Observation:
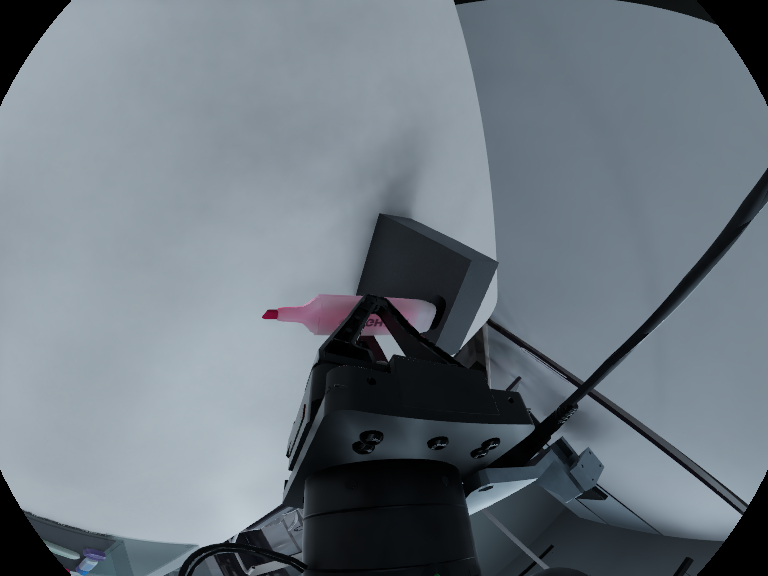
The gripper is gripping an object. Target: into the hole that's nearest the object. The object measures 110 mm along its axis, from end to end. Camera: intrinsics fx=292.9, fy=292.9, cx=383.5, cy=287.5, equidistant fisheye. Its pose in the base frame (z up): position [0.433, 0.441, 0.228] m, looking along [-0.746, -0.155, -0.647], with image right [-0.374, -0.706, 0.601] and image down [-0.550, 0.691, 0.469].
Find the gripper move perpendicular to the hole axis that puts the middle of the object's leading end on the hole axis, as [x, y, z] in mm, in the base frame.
[0.6, -0.7, -3.5]

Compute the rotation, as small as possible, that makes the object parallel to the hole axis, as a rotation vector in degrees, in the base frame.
[7, -8, 1]

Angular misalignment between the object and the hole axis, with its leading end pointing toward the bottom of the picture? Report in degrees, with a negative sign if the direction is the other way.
8

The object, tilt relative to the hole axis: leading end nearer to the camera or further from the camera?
nearer

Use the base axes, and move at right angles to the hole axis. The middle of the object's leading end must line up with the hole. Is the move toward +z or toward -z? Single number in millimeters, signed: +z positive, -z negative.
-3.5

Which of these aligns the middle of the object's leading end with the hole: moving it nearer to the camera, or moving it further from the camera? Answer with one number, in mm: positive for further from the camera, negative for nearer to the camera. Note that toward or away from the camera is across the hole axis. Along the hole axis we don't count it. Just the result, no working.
2.1
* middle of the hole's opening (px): (434, 312)
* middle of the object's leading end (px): (429, 317)
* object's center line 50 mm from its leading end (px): (364, 316)
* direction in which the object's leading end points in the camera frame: [0.84, 0.07, 0.53]
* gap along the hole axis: 9.2 mm
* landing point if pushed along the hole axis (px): (437, 315)
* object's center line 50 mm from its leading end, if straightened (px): (372, 327)
